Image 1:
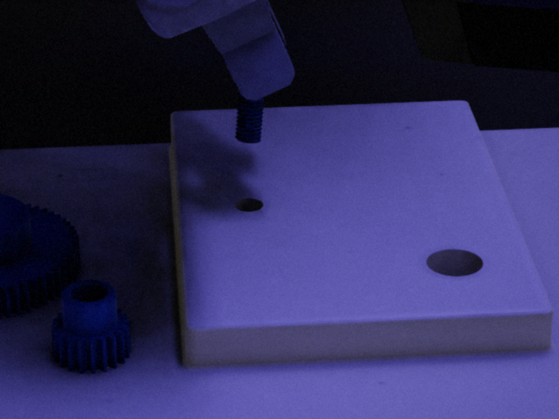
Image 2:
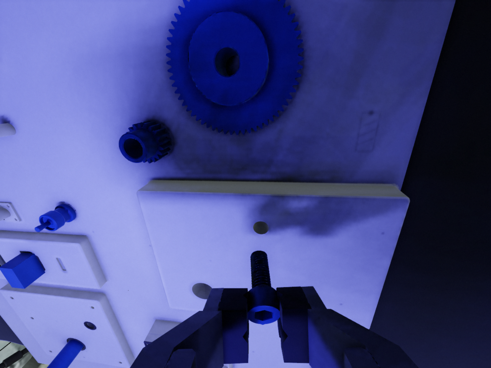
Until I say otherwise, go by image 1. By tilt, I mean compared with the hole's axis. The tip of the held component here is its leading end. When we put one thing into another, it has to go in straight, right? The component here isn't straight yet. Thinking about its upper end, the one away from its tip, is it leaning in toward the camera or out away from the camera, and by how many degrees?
Out away from the camera, 8.4 degrees.
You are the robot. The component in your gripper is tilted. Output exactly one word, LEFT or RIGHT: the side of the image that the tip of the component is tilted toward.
LEFT
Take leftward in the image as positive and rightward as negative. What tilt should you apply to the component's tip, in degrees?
-5.5°
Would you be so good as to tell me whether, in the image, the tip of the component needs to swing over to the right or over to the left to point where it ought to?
It needs to swing 5.5° over to the right.
